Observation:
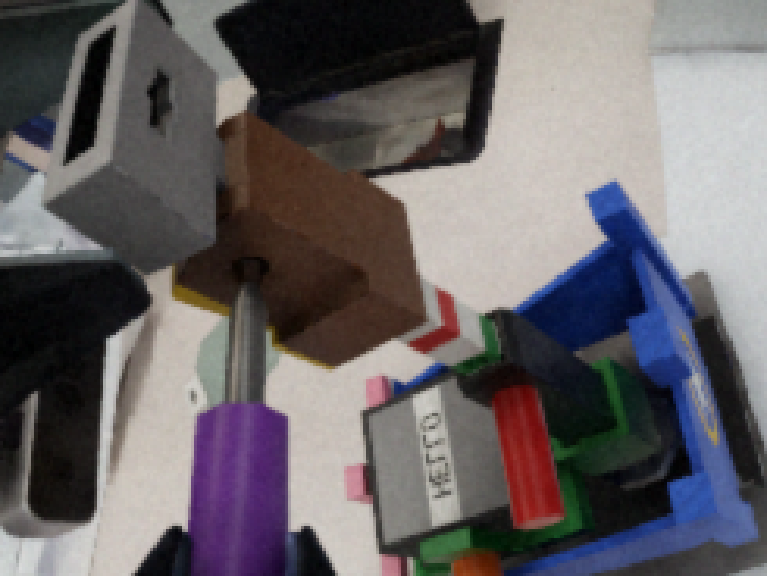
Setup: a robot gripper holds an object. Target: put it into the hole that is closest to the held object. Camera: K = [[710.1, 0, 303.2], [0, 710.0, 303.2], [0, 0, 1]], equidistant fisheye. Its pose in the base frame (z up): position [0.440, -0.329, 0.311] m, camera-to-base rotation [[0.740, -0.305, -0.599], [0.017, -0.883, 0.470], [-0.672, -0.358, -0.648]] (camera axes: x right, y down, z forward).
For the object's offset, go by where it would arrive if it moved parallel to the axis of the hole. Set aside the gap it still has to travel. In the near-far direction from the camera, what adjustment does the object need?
Move it nearer the camera.
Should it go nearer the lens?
Yes
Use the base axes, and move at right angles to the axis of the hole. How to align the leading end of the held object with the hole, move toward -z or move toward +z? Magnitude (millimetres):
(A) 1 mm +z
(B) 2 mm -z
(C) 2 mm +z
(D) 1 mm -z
C
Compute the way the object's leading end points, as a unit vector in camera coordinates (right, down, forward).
[-0.01, -0.78, 0.63]
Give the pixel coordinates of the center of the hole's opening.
(250, 271)
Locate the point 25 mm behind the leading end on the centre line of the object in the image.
(244, 399)
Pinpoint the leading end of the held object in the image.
(249, 286)
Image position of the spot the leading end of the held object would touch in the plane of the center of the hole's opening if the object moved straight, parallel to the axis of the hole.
(249, 281)
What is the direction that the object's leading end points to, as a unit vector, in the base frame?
[-0.15, 0.98, -0.12]
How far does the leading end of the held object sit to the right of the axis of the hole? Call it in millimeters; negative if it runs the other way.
0
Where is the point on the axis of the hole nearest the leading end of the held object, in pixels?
(250, 275)
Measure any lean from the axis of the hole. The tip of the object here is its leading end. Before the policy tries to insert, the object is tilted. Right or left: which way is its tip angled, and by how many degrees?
Right, 4 degrees
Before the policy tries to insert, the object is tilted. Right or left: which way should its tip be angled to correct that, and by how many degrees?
Left, 4 degrees
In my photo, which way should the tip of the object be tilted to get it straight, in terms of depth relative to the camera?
Toward the camera
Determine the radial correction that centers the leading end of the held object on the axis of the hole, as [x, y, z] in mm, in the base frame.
[2.6, 0.3, 2.3]
